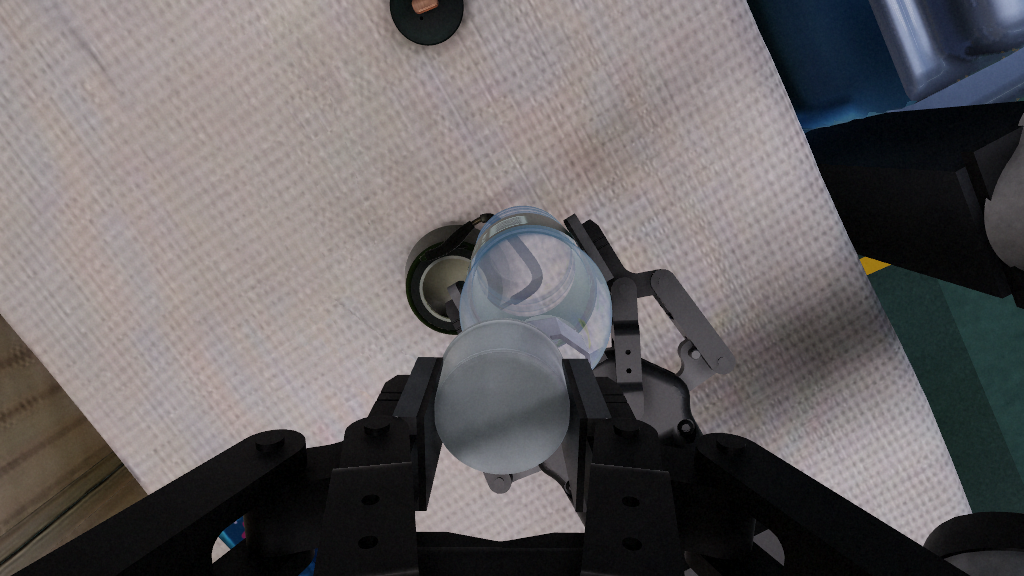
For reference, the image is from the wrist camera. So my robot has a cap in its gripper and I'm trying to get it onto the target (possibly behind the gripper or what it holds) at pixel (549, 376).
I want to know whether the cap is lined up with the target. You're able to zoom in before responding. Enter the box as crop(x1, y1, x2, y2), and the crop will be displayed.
crop(390, 200, 670, 480)
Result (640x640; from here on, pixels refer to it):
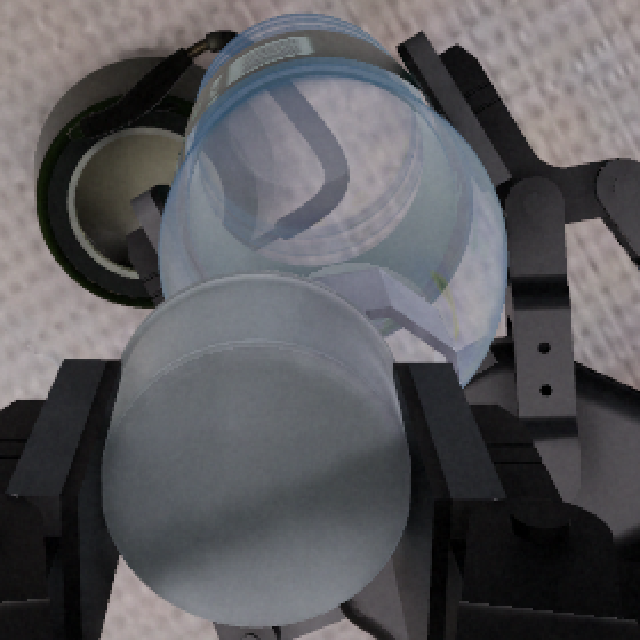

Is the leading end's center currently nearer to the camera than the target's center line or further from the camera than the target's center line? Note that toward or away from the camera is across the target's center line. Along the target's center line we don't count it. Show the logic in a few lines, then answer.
Leading end at [257, 407], target at [365, 404]
Gap along the axis ≈ 15.9 mm
Pushed straight on, it lands at [257, 359]
Its miss has a component of 55.8 px nearer to the camera
Scale that way ≈ 7.26 px/mm
Offset = 55.8 / 7.26 = 7.7 mm
Answer: nearer

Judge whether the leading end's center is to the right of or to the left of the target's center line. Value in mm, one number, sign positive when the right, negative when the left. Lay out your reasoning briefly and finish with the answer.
Leading end at [257, 407], target at [365, 404]
Gap along the axis ≈ 15.9 mm
Pushed straight on, it lands at [257, 359]
Its miss has a component of 102.4 px to the left
Scale that way ≈ 7.73 px/mm
Offset = 102.4 / 7.73 = 13.2 mm
Answer: -13.2
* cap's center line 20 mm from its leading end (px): [256, 485]
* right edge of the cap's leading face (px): [402, 392]
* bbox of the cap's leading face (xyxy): [111, 268, 402, 539]
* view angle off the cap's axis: 23°
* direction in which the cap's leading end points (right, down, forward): [-0.01, -0.25, 0.97]
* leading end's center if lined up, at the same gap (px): [375, 456]
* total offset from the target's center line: 15.3 mm
